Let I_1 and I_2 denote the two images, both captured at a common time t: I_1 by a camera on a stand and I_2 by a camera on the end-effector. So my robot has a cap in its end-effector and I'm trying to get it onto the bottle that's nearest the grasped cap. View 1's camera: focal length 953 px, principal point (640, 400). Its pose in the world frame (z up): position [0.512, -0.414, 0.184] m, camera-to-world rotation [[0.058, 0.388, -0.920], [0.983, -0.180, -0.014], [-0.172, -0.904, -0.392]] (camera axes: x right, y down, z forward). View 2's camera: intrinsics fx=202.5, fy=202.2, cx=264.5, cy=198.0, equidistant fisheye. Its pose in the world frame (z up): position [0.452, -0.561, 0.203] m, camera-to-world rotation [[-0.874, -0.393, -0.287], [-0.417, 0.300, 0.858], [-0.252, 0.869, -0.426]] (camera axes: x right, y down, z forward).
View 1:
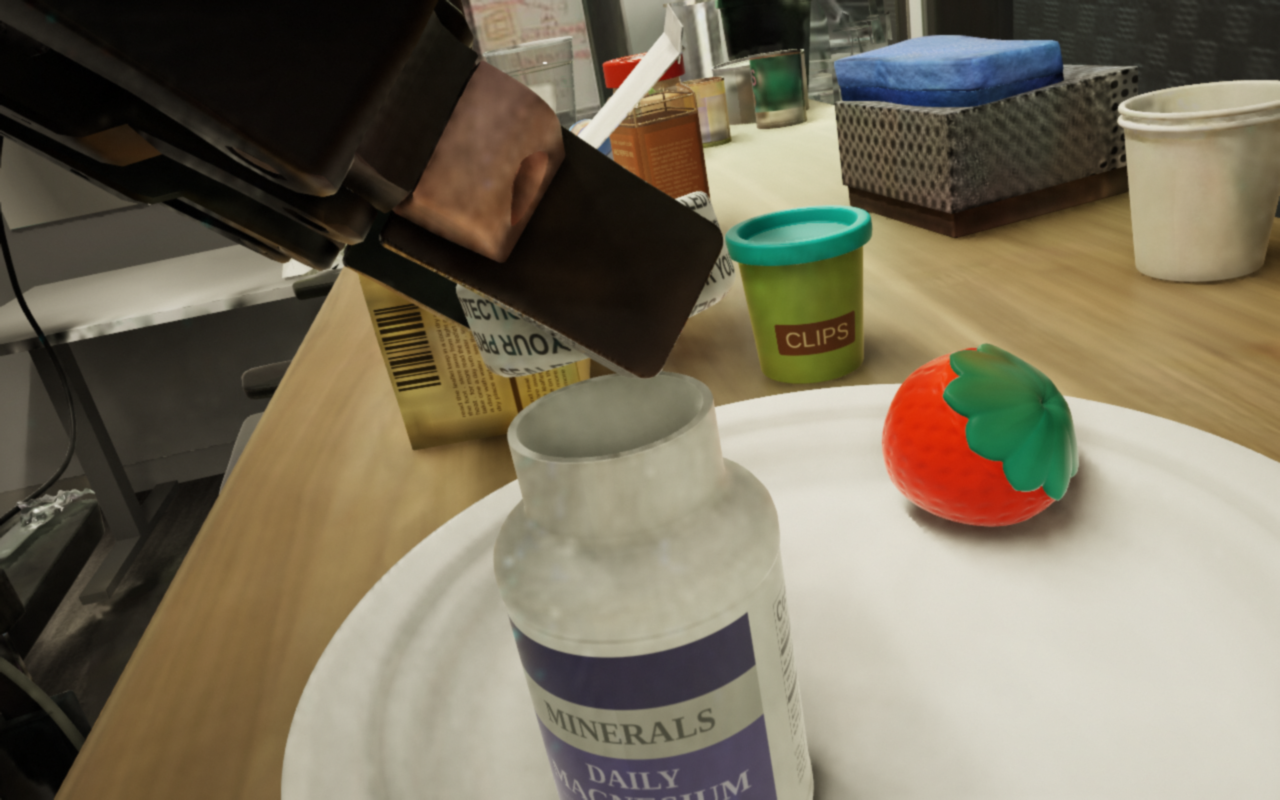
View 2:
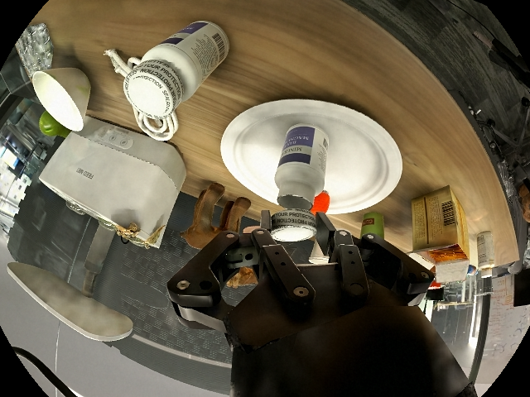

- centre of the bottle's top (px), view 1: (609, 412)
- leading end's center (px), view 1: (615, 332)
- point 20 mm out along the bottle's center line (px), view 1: (583, 287)
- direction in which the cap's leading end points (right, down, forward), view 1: [0.34, 0.92, 0.19]
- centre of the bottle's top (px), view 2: (294, 203)
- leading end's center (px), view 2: (292, 218)
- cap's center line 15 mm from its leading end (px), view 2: (293, 234)
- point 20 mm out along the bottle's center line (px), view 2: (290, 225)
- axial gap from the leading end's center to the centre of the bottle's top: 11.8 mm
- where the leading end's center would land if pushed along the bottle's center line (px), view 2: (294, 205)
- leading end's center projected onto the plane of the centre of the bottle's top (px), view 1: (629, 402)
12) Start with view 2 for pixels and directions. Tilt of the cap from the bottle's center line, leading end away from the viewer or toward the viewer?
away
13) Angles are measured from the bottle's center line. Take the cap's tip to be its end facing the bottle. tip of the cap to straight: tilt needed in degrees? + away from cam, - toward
-3°
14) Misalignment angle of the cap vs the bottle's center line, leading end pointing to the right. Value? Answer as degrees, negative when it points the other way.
-15
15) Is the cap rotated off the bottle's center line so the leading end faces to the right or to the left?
left
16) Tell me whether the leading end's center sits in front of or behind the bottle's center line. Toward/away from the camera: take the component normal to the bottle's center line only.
behind
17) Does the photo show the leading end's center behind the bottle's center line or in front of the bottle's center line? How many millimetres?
behind, 3.9 mm
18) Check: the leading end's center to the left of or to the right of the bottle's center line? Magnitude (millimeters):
right, 0.4 mm
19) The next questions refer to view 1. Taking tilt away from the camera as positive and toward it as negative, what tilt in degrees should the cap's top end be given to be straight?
-12°
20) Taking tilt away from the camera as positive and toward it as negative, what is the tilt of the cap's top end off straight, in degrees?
+12°
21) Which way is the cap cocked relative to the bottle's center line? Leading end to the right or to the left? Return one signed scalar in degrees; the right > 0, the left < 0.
9
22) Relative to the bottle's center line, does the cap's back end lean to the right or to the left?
left
